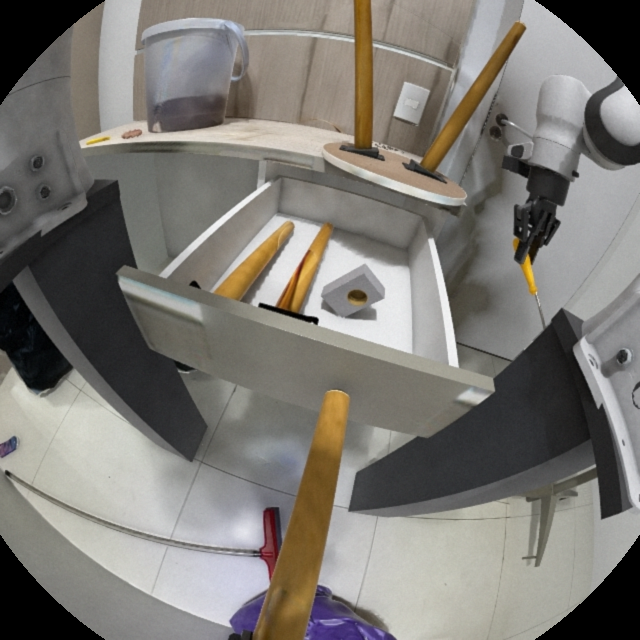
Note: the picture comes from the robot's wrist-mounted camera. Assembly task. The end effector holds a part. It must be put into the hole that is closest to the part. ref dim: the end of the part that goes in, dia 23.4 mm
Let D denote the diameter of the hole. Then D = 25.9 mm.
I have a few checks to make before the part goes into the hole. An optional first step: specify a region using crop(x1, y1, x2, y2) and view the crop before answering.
crop(230, 210, 550, 530)
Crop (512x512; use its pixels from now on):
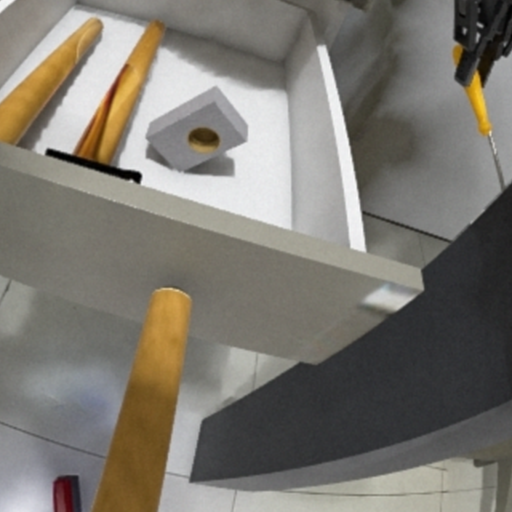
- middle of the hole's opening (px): (203, 140)
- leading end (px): (172, 292)
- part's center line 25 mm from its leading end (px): (165, 329)
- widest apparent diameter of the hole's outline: 32 px
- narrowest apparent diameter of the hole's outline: 24 px
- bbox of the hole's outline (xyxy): [188, 127, 219, 152]
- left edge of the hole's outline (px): (188, 137)
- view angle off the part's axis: 56°
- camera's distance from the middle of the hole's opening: 34.9 cm
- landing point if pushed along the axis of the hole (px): (205, 128)
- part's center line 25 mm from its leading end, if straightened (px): (164, 331)

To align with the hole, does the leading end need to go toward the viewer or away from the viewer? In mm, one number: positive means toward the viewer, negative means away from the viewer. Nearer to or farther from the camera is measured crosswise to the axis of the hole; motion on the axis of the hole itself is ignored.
-12.7

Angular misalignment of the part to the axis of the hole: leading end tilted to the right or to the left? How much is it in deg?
1° left

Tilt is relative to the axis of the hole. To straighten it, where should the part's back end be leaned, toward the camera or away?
It should be leaned away from the camera.
